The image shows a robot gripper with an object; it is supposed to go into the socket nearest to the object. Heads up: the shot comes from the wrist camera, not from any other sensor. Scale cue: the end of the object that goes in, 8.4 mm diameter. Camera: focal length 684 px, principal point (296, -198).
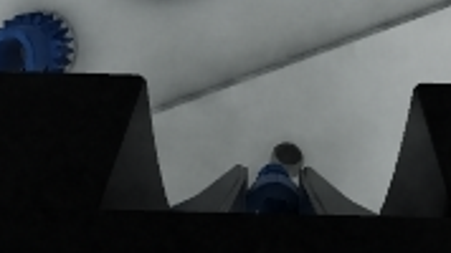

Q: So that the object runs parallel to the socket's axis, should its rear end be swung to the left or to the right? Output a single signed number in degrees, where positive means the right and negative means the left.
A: -4
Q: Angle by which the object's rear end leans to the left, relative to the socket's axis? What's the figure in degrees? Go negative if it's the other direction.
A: -4
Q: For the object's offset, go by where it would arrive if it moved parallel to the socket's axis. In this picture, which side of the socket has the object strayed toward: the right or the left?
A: It has strayed toward the left.
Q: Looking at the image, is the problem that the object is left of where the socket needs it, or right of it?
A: It's left of it.
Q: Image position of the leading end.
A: (273, 181)
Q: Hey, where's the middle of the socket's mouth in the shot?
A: (286, 161)
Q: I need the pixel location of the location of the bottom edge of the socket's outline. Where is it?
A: (286, 179)
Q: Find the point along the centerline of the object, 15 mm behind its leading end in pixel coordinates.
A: (272, 197)
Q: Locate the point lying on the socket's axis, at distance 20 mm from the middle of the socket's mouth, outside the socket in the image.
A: (281, 183)
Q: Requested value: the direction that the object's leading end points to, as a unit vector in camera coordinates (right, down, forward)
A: [-0.02, 0.29, 0.96]
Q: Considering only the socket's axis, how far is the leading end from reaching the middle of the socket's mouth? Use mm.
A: Can't tell exactly when looking along the axis: probably 12 to 34 mm. A side view would settle it.
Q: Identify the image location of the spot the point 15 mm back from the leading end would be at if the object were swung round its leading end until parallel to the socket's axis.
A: (267, 201)
